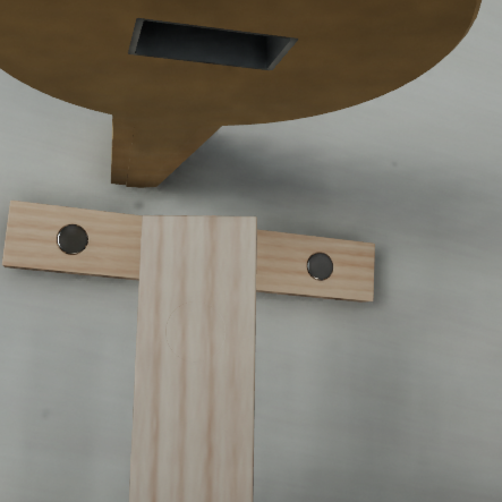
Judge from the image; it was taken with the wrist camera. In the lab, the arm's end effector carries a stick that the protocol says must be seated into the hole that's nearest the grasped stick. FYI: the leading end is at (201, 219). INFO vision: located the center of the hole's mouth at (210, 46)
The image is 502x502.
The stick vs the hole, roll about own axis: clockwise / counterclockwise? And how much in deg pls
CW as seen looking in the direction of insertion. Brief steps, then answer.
Across its leading end, its midline runs from (146, 218) to (257, 220)
Matched to the hole, that would run from (145, 215) to (254, 223)
So it's rolled about 18° counterclockwise
Answer: Counterclockwise, 18 degrees
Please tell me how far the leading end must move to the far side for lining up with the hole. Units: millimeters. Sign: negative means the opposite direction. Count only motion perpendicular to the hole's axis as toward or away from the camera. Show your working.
Leading end at (201, 219), hole at (210, 46)
Gap along the axis ≈ 22.2 mm
Pushed straight in, it lands at (204, 84)
Its miss has a component of 37.9 px to the far side
Scale that way ≈ 2.84 px/mm
Offset = 37.9 / 2.84 = 13.3 mm
Answer: -13.3
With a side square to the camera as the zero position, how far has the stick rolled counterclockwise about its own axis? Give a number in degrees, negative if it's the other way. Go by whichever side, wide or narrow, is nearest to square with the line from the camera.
5
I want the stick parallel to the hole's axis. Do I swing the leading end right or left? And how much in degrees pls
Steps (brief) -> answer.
Leading end at (201, 219)
30 mm back along its center line: (194, 417)
If it were straight, that would be at (196, 417)
The difference has a component of 2.5 px left
At about 6.72 px/mm, that's 2.5 / 6.72 = 0.4 mm
Its tail end leans asin(0.4 / 30) = 1° that way, so its leading end points right
Answer: Left, 1 degree
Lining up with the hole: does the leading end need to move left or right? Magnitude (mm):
Right, 0.8 mm
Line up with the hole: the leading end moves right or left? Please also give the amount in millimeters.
Right, 0.8 mm
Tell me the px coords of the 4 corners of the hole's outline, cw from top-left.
(143, 20), (291, 39), (266, 68), (134, 53)
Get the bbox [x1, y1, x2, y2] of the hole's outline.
[134, 20, 291, 68]
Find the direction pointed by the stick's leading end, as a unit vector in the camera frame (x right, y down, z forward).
[0.04, -0.99, 0.16]
